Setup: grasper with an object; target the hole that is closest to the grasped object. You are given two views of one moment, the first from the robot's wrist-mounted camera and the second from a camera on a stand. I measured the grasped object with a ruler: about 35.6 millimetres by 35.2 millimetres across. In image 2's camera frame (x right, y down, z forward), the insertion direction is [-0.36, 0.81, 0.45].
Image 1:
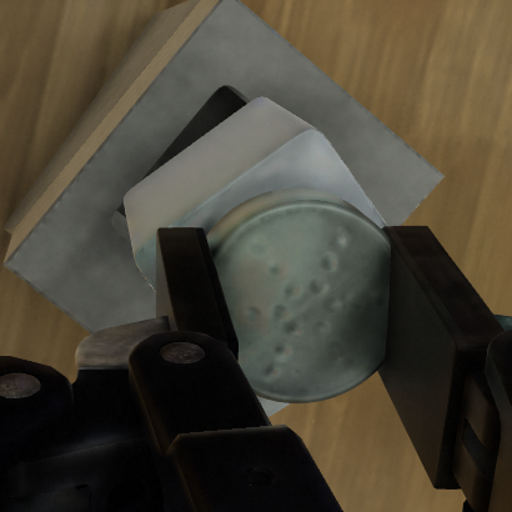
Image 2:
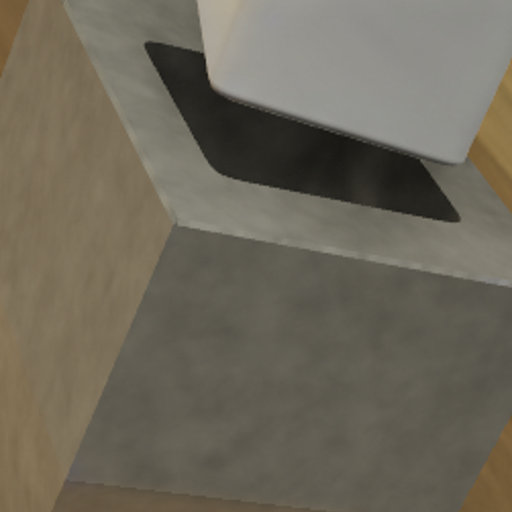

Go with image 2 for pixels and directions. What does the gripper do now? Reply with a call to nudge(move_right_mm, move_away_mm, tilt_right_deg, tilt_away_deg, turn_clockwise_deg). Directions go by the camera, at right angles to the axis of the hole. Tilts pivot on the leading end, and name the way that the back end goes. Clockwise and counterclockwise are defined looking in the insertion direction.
nudge(-0.2, 0.2, 1, 0, -14)
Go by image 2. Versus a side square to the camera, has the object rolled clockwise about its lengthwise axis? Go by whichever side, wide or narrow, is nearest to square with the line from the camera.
no
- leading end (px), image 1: [241, 215]
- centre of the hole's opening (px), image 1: [235, 210]
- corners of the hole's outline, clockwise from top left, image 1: [225, 79], [366, 197], [245, 335], [105, 222]
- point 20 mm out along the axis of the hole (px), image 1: [249, 228]
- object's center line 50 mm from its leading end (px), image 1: [284, 278]
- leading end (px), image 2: [321, 83]
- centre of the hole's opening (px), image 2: [299, 129]
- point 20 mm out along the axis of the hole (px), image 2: [356, 1]
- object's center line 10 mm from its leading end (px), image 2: [349, 17]
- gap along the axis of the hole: 7.6 mm
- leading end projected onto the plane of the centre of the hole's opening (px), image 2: [300, 131]
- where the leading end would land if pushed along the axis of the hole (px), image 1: [236, 209]
